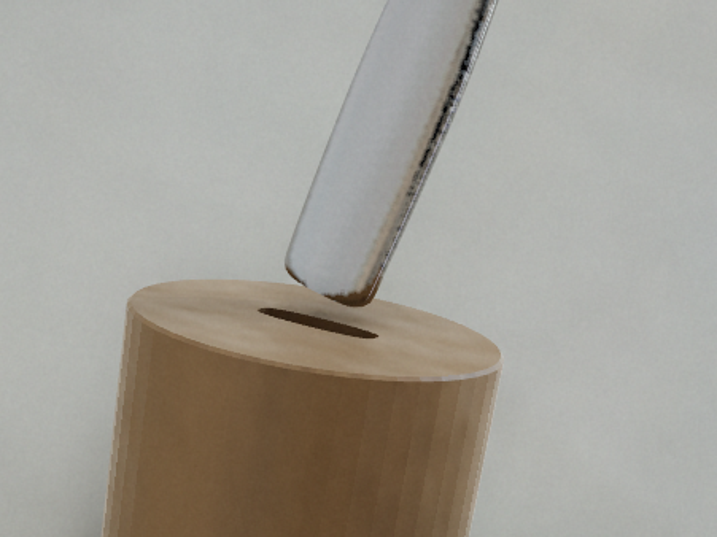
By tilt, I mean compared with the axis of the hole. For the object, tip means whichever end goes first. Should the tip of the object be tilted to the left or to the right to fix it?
The tip should be tilted to the right.
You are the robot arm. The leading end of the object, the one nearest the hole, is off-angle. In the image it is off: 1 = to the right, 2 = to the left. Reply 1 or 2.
2
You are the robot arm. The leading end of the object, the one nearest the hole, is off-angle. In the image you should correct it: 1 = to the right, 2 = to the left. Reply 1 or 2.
1
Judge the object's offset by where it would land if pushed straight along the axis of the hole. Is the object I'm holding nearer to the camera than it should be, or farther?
It's farther than it should be.
